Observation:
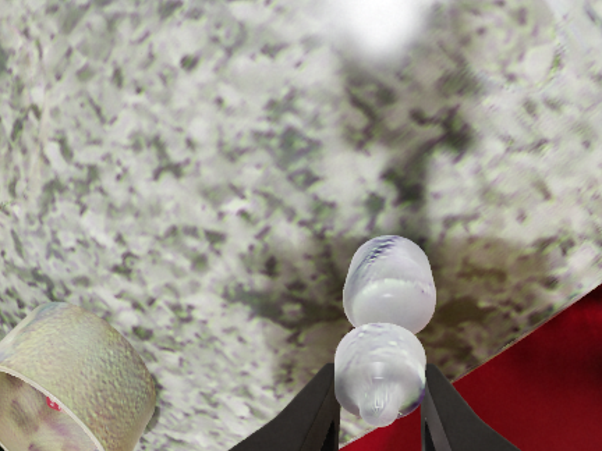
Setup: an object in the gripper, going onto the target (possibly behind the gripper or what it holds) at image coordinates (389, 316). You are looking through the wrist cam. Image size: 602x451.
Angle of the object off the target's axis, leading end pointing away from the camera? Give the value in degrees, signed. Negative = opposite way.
-2
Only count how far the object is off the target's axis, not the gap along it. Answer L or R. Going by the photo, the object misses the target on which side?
L
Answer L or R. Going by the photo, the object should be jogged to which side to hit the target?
R
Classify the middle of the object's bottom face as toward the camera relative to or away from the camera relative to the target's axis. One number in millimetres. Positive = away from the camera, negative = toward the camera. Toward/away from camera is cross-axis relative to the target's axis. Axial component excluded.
-2.0
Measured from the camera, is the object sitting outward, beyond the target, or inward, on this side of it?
Inward
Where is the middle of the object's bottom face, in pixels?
(380, 356)
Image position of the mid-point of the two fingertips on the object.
(380, 381)
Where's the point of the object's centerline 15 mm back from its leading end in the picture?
(379, 398)
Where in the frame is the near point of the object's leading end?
(381, 320)
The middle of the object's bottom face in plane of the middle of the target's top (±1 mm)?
No
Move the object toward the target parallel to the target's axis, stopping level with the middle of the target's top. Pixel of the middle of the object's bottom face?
(382, 310)
